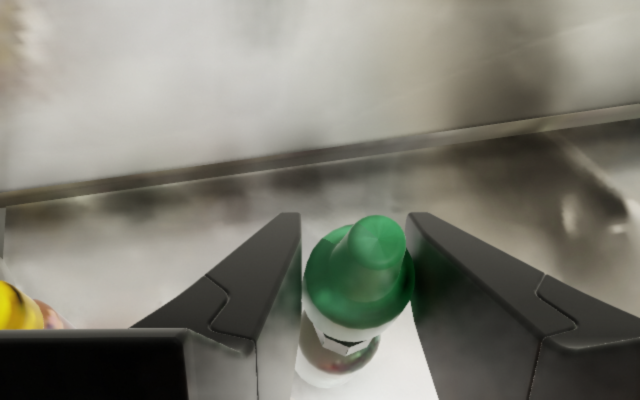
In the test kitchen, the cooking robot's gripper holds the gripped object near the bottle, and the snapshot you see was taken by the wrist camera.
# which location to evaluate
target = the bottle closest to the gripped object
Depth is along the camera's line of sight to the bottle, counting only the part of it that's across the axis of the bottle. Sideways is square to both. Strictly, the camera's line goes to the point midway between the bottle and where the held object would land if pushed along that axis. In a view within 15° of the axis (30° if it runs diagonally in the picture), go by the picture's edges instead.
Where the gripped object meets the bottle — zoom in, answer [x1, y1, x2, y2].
[270, 200, 470, 400]
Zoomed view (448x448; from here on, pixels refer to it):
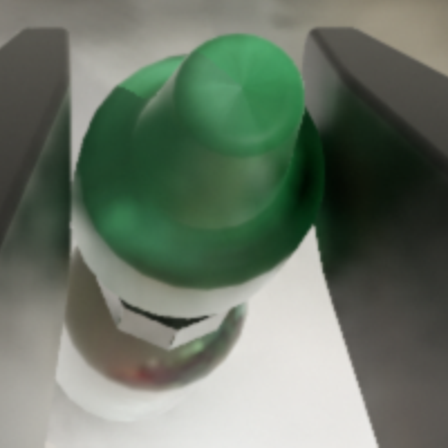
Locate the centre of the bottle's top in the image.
(174, 254)
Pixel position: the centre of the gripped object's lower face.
(183, 206)
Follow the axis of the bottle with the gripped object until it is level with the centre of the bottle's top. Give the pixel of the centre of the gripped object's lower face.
(159, 274)
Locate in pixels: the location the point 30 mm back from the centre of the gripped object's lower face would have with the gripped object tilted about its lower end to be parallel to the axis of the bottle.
(230, 77)
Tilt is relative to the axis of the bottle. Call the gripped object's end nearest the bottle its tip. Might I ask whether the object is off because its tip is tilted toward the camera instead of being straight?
No
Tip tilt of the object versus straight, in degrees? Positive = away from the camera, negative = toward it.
+2°
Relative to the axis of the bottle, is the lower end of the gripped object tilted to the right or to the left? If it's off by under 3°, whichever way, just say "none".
none
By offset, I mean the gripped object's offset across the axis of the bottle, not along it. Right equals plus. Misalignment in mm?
-0.8 mm
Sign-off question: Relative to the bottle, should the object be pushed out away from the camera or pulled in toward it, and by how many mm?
Out away from the camera, 2.7 mm
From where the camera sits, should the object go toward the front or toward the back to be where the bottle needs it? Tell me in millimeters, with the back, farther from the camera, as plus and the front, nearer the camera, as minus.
+2.7 mm
